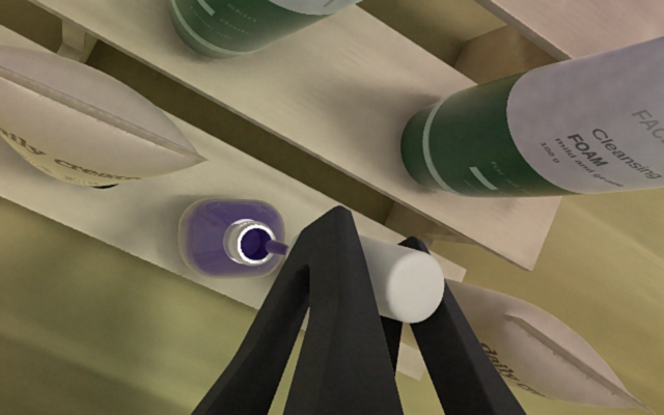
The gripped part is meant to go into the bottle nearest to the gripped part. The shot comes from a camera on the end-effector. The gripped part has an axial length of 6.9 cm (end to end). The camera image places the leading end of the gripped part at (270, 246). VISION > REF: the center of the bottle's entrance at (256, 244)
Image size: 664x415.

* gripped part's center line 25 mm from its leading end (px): (311, 257)
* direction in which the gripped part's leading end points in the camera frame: [-0.50, -0.07, 0.87]
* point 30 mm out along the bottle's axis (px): (288, 252)
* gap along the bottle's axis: 4.0 mm
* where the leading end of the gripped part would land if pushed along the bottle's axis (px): (266, 244)
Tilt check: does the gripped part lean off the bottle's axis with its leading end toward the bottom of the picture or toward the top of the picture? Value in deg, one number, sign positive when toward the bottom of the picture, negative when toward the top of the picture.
0
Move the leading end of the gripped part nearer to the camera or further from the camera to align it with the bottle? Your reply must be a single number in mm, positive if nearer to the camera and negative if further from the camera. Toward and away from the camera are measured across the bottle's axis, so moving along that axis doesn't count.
2.8
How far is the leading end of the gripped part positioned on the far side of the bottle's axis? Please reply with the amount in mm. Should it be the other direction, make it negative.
2.8
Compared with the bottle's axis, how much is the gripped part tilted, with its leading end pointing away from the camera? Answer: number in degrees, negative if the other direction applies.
-9
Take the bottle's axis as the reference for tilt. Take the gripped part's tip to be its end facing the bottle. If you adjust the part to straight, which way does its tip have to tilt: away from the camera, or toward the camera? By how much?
Away from the camera, 9 degrees
